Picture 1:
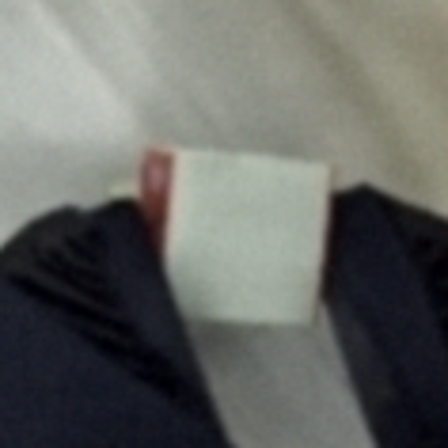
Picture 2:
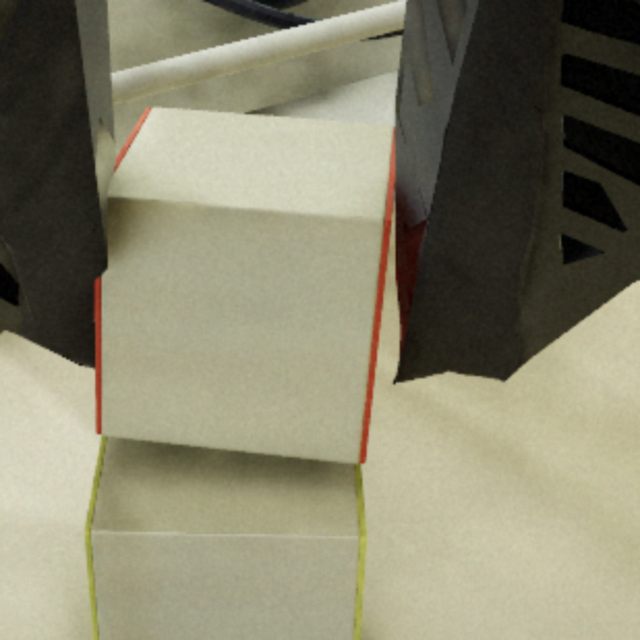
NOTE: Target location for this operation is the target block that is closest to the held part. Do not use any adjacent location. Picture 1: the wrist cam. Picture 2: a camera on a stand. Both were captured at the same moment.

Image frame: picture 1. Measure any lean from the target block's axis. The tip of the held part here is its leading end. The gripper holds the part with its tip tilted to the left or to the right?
The tip is tilted to the left.
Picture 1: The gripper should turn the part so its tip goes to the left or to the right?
So the tip goes to the right.
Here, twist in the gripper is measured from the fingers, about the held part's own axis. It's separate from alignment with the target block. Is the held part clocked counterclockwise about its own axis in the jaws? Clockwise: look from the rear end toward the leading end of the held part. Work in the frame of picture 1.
No
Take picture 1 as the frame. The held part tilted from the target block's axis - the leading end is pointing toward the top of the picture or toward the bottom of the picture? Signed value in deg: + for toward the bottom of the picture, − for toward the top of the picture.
4.1
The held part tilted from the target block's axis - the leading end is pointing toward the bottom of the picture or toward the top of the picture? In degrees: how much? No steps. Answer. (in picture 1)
Down, 4.1°
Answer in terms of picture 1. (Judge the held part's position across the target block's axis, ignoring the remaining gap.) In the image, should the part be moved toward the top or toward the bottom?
Bottom
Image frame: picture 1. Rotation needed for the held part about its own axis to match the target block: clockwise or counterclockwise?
Counterclockwise
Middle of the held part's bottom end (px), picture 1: x=210, y=224
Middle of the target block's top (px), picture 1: x=199, y=267
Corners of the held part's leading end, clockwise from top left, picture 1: x=143, y=146, x=287, y=158, x=273, y=298, x=129, y=289
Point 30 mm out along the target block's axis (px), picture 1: x=227, y=303
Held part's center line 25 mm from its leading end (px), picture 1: x=241, y=238
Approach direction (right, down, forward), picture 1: [-0.03, -0.06, 1.00]
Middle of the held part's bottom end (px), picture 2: x=244, y=387
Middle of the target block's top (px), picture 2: x=228, y=452
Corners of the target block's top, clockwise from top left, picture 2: x=110, y=380, x=355, y=383, x=368, y=537, x=82, y=531
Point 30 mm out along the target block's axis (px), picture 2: x=226, y=217
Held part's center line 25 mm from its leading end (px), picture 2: x=255, y=190
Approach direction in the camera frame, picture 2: [0.04, 0.83, 0.55]
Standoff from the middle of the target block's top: 0.3 cm
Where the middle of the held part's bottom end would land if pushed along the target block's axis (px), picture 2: x=244, y=405
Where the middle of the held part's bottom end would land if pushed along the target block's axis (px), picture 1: x=207, y=221
